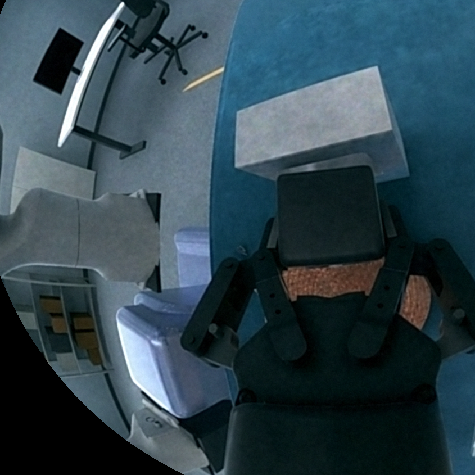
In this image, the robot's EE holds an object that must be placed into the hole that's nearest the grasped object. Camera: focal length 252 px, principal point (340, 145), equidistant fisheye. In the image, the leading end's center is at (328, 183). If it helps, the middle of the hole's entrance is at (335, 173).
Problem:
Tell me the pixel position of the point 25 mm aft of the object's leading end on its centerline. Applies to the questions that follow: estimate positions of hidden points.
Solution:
(332, 218)
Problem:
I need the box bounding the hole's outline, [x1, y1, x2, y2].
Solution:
[272, 151, 384, 187]
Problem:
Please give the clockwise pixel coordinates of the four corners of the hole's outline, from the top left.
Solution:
(272, 171), (364, 151), (384, 174), (316, 187)
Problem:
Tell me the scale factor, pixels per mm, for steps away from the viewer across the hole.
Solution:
0.3
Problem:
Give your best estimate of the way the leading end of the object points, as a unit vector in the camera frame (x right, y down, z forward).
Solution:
[-0.12, -0.89, 0.45]
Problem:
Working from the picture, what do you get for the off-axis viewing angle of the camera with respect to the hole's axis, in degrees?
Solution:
76 degrees
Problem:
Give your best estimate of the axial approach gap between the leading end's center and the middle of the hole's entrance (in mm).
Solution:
6.5 mm
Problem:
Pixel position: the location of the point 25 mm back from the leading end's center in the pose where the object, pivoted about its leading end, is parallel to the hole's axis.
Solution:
(332, 219)
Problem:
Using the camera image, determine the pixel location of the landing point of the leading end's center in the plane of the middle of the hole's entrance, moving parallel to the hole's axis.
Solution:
(327, 174)
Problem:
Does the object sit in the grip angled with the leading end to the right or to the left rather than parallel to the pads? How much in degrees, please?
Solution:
left, 1 degree
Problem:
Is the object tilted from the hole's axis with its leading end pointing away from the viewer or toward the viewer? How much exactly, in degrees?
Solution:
away, 7 degrees
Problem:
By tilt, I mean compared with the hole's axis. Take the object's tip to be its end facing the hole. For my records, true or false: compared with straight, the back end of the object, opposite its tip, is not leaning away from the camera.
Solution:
True
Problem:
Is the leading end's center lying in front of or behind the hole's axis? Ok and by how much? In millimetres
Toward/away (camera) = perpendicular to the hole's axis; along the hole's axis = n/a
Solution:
Hard to tell from this view: probably between 6.0 mm in front and 7.0 mm behind. A closer look or another angle would help.
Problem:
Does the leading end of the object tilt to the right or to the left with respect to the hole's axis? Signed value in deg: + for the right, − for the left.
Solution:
0
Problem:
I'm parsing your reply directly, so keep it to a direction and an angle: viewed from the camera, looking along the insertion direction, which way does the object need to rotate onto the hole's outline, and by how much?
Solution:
counterclockwise 16°
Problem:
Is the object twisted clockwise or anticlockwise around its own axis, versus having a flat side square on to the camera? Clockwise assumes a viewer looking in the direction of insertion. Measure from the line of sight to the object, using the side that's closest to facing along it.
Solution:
anticlockwise
